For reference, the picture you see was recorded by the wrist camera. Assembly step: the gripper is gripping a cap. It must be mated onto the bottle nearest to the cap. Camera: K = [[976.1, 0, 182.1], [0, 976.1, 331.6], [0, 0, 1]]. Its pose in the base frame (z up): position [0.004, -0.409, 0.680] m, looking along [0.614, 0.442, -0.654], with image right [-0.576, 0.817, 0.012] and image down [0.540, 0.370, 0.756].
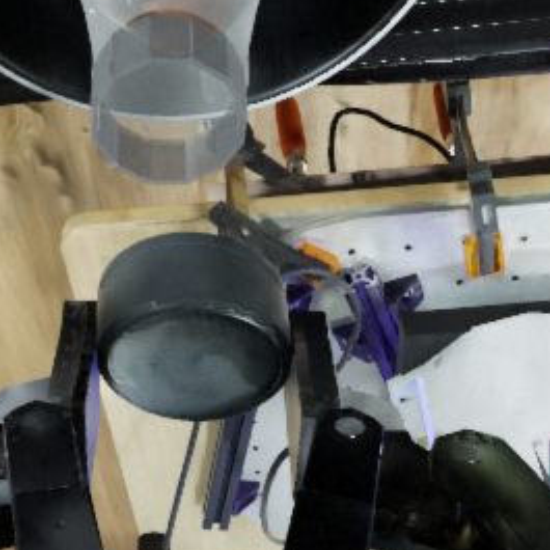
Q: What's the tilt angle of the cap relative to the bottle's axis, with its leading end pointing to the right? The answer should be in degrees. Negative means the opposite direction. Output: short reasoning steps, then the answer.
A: Leading end at [192, 296]
10 mm back along its center line: [193, 332]
If it were straight, that would be at [193, 332]
The difference has a component of 0.0 px to the left
At about 4.89 px/mm, that's 0.0 / 4.89 = 0.0 mm
Its rear end leans asin(0.0 / 10) = 0° that way
=> 0
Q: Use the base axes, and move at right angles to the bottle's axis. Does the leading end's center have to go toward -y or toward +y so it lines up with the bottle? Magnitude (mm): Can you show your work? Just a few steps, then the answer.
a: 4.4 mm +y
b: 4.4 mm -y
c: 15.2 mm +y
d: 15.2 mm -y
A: Move to the right ≈ -4.4 mm, along [-0.58, 0.81, 0.00]
Move further from the camera ≈ -20.0 mm, along [0.81, 0.58, 0.00]
y: -4.4 × 0.81 + -20.0 × 0.58 = -15.2 mm
=> d
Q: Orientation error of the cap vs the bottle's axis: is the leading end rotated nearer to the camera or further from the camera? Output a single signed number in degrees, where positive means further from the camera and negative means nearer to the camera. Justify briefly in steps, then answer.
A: Leading end at [192, 296]
10 mm back along its center line: [193, 332]
If it were straight, that would be at [193, 332]
The difference has a component of 0.4 px further from the camera
At about 3.2 px/mm, that's 0.4 / 3.2 = 0.1 mm
Its rear end leans asin(0.1 / 10) = 1° that way, so its leading end points nearer to the camera
=> -1
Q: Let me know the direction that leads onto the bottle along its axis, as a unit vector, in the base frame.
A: [0.00, 0.00, -1.00]
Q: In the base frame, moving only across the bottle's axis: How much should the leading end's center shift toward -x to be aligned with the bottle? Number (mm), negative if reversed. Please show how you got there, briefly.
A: Move to the right ≈ -4.4 mm, along [-0.58, 0.81, 0.00]
Move further from the camera ≈ -20.0 mm, along [0.81, 0.58, 0.00]
x: -4.4 × -0.58 + -20.0 × 0.81 = -13.6 mm
=> 13.6
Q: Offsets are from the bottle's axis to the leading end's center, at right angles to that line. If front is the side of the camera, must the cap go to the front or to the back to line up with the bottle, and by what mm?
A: To the front, 20.0 mm.
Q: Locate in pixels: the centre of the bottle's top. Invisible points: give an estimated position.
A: [168, 125]
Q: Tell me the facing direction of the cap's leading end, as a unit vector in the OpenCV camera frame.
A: [-0.01, -0.76, 0.64]
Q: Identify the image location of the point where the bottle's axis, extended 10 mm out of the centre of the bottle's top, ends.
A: [168, 154]
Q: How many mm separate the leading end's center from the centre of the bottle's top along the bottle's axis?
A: 32.2 mm
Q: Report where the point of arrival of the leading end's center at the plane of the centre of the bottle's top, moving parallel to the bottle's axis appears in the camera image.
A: [189, 195]
